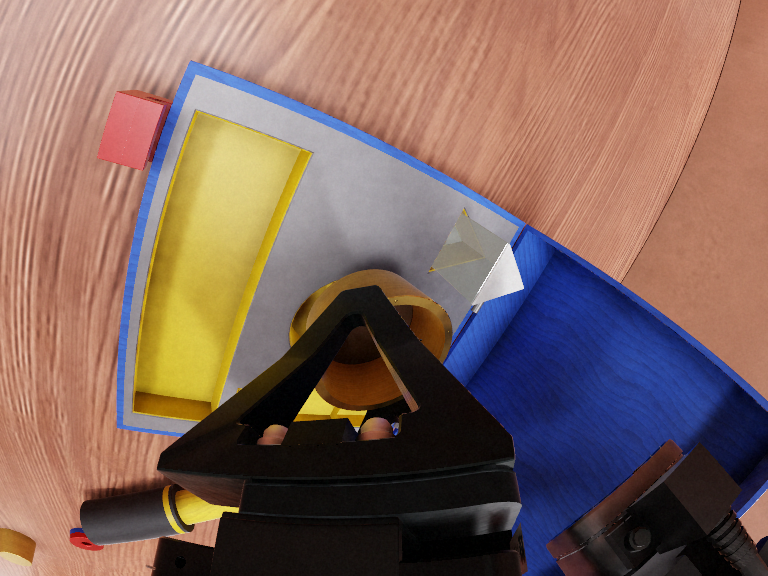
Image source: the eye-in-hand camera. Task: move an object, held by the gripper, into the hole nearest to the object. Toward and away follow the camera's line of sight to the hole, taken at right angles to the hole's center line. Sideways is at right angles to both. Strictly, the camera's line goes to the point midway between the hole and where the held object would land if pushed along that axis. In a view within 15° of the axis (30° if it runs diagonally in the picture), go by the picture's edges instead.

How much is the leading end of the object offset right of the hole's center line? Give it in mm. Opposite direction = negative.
+8.1
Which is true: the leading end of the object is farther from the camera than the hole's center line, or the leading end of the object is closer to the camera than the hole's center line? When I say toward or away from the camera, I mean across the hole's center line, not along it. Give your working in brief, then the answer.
Leading end at (362, 320), hole at (347, 329)
Gap along the axis ≈ 17.6 mm
Pushed straight in, it lands at (349, 298)
Its miss has a component of 26.0 px closer to the camera
Scale that way ≈ 1.58 px/mm
Offset = 26.0 / 1.58 = 16.5 mm
Final answer: Closer
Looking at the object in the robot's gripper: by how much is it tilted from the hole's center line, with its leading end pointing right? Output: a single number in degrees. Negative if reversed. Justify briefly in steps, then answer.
Leading end at (362, 320)
10 mm back along its center line: (371, 334)
If it were straight, that would be at (371, 334)
The difference has a component of 0.5 px left
At about 2.44 px/mm, that's 0.5 / 2.44 = 0.2 mm
Its tail end leans asin(0.2 / 10) = 1° that way, so its leading end points right
Final answer: +1
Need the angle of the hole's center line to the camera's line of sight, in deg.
43°
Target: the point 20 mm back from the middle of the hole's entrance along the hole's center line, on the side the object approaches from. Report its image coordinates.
(362, 355)
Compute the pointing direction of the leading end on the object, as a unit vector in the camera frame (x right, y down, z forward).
[-0.38, -0.52, 0.76]
